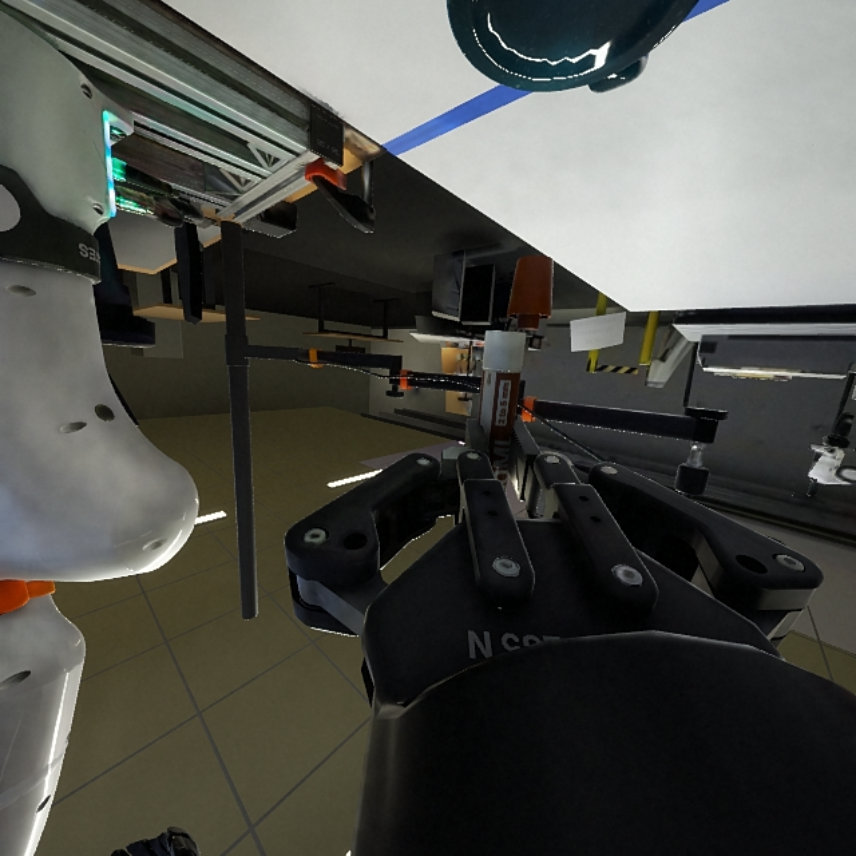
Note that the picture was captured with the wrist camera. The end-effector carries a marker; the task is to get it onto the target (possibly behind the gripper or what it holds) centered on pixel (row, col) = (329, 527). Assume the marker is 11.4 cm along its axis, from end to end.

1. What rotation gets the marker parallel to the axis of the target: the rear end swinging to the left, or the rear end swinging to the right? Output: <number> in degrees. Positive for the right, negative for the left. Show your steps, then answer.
Leading end at (505, 331)
50 mm back along its center line: (494, 438)
If it were straight, that would be at (494, 440)
The difference has a component of 0.8 px to the left
At about 2.12 px/mm, that's 0.8 / 2.12 = 0.4 mm
Its rear end leans asin(0.4 / 50) = 0° that way
So: 0
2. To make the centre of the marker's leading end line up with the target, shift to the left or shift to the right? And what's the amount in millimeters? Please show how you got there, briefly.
Leading end at (505, 331), target at (527, 329)
Gap along the axis ≈ 1.4 mm
Pushed straight on, it lands at (506, 328)
Its miss has a component of 21.0 px to the left
Scale that way ≈ 2.33 px/mm
Offset = 21.0 / 2.33 = 9.0 mm
So: Right, 9.0 mm
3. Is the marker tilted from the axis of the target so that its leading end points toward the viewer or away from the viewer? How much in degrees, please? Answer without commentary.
Toward, 5 degrees
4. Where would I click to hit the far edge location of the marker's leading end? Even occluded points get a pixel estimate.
(506, 331)
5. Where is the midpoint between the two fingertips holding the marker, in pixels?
(492, 438)
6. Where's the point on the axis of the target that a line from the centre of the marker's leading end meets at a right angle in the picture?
(526, 332)
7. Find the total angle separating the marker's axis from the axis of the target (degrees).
5 degrees
